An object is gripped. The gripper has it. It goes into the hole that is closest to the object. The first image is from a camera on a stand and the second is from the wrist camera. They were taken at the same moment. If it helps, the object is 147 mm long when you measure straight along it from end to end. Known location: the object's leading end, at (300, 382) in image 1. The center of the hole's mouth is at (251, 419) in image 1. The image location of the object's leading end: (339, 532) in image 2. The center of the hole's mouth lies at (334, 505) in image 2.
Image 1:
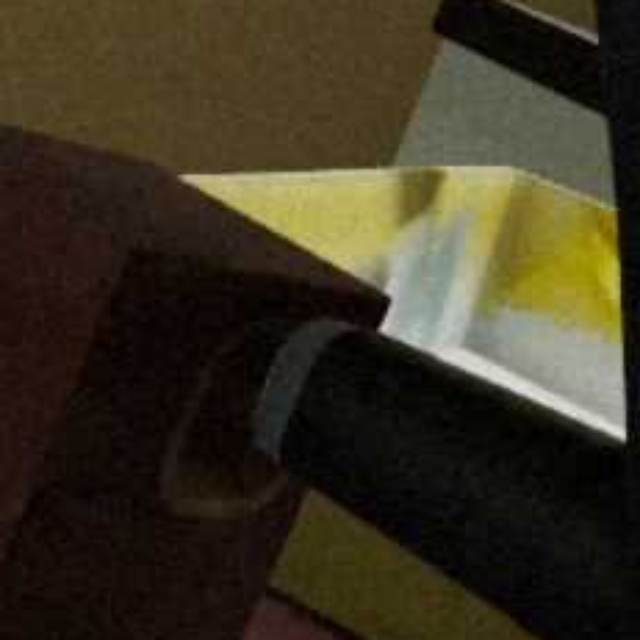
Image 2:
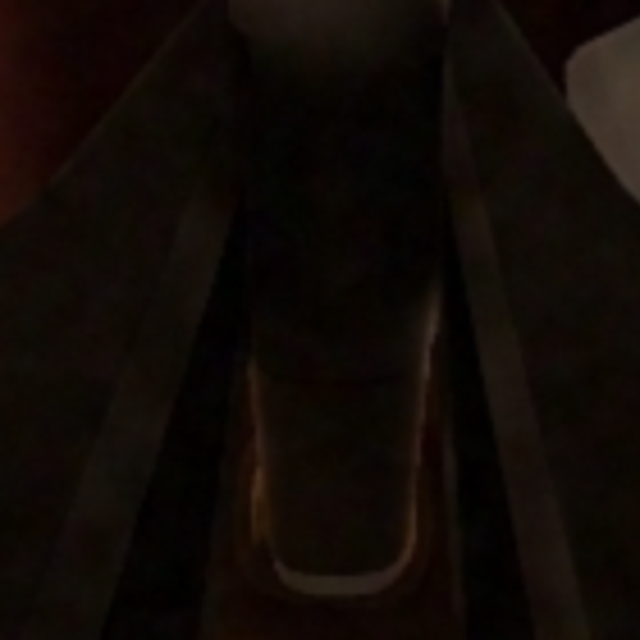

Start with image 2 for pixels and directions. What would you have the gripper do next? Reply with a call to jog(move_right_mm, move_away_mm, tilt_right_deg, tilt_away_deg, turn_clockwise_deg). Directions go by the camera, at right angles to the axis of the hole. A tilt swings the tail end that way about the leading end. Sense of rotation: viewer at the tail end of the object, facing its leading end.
jog(-0.8, 4.5, 5, 2, 0)
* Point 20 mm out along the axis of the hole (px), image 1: (447, 545)
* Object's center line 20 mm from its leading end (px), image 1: (520, 502)
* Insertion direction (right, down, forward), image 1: [-0.72, -0.45, 0.53]
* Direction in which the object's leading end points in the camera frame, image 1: [-0.78, -0.43, 0.45]
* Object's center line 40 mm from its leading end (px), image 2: (342, 150)
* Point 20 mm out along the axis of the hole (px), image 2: (359, 328)
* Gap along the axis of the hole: 3.0 mm
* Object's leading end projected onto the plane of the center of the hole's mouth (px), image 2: (336, 558)
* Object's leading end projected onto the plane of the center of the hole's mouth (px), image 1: (272, 365)
